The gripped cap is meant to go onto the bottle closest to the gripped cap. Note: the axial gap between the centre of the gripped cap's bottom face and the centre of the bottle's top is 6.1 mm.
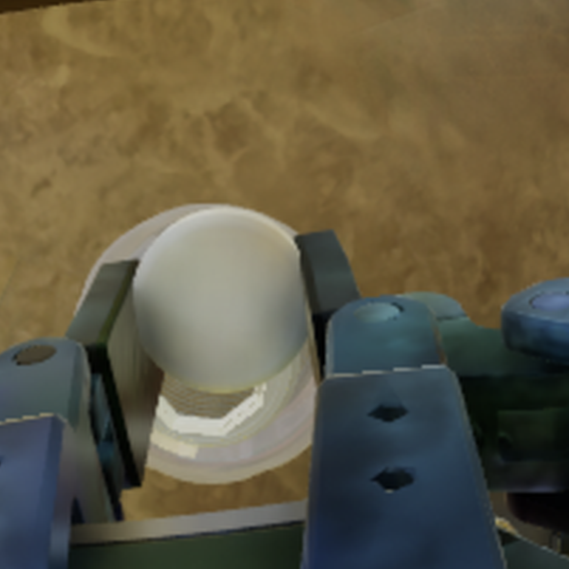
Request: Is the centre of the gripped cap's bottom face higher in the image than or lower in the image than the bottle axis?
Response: higher

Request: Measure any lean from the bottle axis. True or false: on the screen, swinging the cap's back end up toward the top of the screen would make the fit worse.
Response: False

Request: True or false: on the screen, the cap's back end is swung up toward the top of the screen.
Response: False

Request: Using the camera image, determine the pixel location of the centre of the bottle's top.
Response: (203, 373)

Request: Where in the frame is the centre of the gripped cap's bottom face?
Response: (224, 294)

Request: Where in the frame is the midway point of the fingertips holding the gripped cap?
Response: (228, 306)

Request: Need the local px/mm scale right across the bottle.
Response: 5.9

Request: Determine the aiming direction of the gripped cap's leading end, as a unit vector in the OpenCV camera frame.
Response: [0.00, -0.09, 1.00]

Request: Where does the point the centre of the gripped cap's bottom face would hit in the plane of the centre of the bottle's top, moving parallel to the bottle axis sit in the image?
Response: (224, 292)
